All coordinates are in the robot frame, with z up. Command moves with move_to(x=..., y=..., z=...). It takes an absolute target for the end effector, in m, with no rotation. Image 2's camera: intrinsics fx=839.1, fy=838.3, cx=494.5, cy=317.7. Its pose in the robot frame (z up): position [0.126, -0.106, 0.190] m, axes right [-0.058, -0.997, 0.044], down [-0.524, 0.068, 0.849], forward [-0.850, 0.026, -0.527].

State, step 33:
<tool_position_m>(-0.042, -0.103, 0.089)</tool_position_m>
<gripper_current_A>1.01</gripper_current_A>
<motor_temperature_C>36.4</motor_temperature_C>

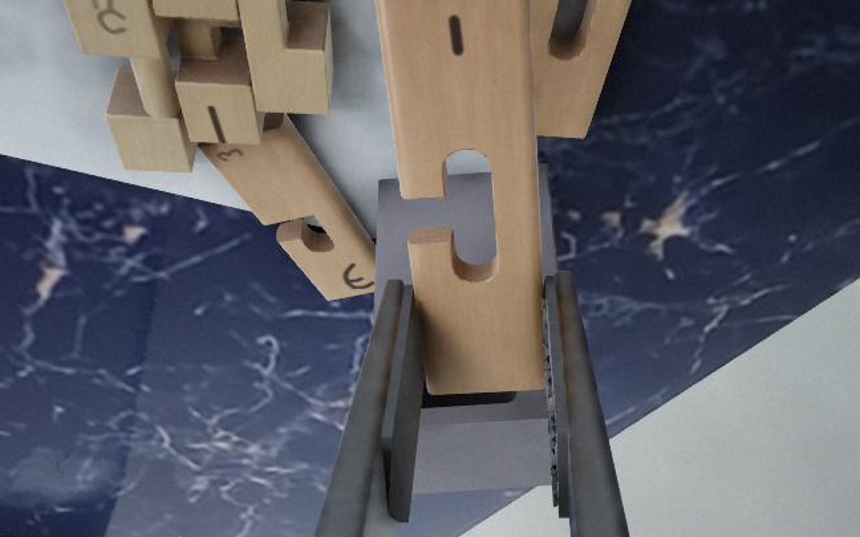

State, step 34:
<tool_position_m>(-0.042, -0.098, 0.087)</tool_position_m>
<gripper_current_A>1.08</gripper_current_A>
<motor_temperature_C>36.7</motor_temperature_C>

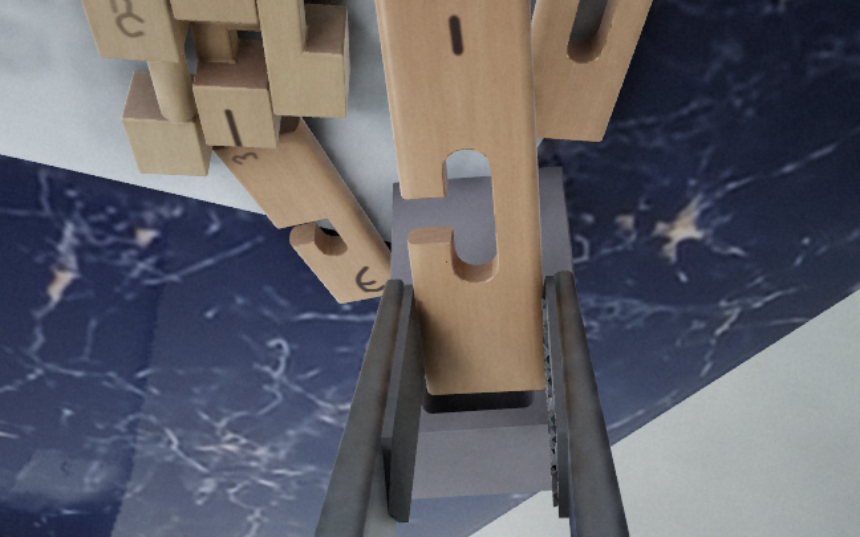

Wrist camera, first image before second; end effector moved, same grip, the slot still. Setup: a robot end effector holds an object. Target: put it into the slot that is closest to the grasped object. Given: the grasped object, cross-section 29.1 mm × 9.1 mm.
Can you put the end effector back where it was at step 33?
move_to(x=-0.042, y=-0.103, z=0.089)
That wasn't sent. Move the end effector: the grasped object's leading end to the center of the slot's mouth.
move_to(x=-0.074, y=-0.094, z=0.073)
